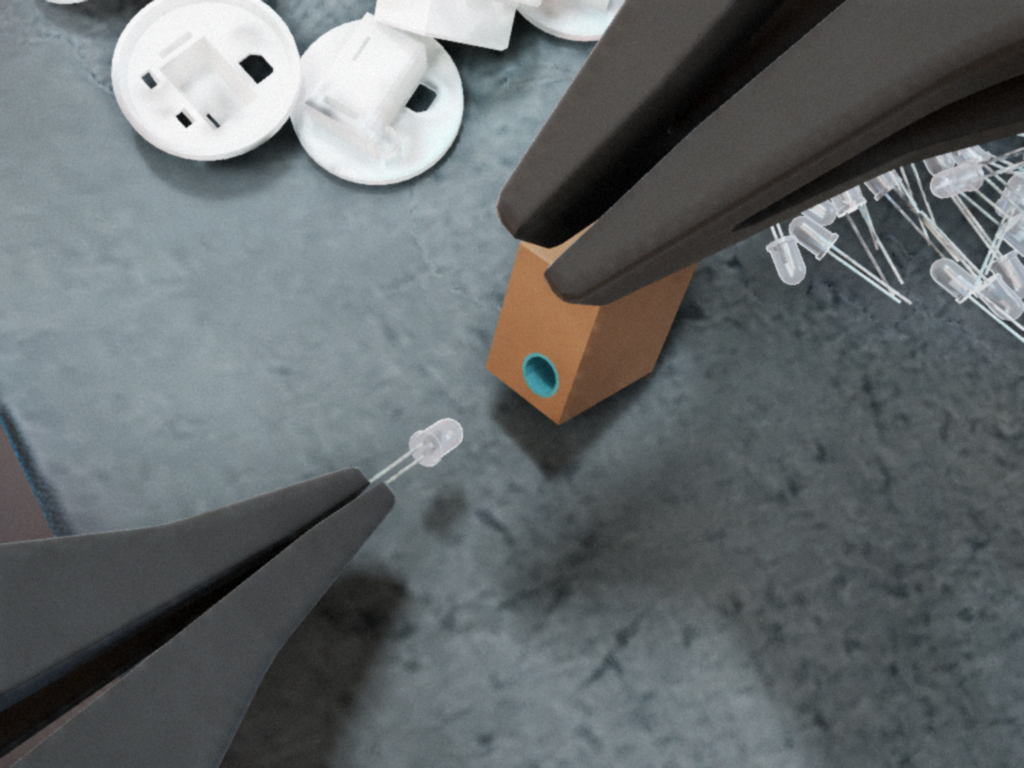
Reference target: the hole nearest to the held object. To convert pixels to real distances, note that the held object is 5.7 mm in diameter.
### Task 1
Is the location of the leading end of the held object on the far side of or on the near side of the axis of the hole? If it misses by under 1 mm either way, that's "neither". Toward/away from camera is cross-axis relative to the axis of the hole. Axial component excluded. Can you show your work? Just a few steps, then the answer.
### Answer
Leading end at x=456, y=428, hole at x=540, y=375
Gap along the axis ≈ 12.4 mm
Pushed straight in, it lands at x=508, y=400
Its miss has a component of 40.0 px to the far side
Scale that way ≈ 4.17 px/mm
Offset = 40.0 / 4.17 = 9.6 mm
=> far side
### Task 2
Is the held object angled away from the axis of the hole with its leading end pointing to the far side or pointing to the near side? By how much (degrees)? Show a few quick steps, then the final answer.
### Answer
If it were straight, the held object would be seen about 52° from end-on
It's seen about 43° from end-on
Its rear end leans 52 - 43 = 9° to the near side, so its leading end points to the far side
=> 9° to the far side
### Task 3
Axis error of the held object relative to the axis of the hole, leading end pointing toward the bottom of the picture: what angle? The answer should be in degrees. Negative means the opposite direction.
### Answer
-4
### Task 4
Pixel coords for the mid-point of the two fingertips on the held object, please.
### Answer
x=363, y=496
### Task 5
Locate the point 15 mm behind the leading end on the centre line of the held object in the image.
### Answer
x=396, y=467
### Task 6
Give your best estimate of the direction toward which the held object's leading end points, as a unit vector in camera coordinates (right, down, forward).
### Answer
[0.53, -0.35, 0.78]
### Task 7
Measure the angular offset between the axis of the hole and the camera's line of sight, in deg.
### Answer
46
